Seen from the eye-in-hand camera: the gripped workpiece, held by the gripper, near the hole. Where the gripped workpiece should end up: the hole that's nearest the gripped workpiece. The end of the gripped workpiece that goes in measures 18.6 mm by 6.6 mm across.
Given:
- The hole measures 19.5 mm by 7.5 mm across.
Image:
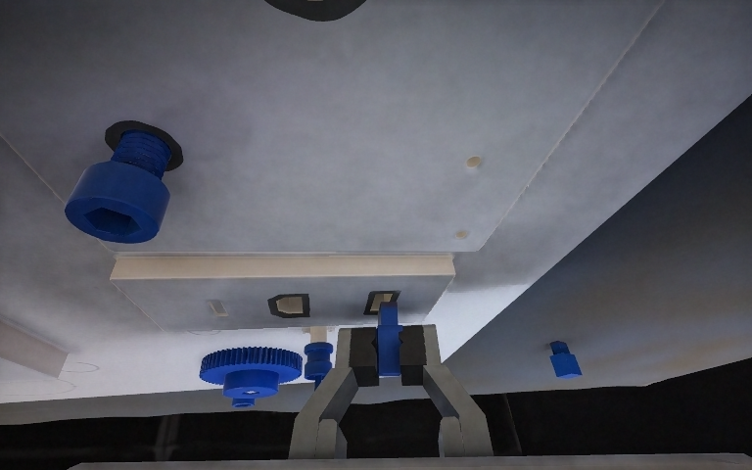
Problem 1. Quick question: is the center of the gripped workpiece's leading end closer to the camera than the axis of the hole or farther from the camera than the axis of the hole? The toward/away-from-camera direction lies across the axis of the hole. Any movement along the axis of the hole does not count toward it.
Farther

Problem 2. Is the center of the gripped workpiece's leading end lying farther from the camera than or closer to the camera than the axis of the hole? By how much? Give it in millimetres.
Farther, 2.3 mm

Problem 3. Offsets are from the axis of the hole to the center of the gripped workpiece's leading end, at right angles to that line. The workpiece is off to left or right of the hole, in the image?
Right

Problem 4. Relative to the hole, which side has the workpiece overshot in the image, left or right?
Right

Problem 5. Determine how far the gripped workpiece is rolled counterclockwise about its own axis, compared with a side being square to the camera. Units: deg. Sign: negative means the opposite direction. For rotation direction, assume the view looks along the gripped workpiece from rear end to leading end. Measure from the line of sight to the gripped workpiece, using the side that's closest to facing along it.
-6

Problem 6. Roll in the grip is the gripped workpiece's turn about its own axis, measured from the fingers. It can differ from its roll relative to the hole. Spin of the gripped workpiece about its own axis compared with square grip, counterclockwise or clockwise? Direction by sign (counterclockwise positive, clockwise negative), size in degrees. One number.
-9

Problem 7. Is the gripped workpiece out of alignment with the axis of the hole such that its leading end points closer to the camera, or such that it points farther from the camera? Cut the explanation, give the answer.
Closer

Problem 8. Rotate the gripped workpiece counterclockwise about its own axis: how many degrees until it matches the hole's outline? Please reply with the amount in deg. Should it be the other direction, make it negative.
-5

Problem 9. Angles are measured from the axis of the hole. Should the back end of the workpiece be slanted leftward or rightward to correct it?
It should be slanted rightward.

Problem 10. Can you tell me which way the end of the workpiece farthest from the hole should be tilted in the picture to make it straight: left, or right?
Right
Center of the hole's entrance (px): (380,303)
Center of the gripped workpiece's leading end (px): (386,308)
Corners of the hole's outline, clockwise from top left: (375,293), (394,293), (385,312), (369,312)
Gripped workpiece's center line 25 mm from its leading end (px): (389,372)
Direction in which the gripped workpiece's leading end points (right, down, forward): [-0.02, -0.87, 0.49]
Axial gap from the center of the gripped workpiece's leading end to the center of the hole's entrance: 1.6 mm
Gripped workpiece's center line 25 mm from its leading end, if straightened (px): (394,370)
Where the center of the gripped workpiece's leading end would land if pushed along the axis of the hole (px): (386,305)
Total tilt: 7°
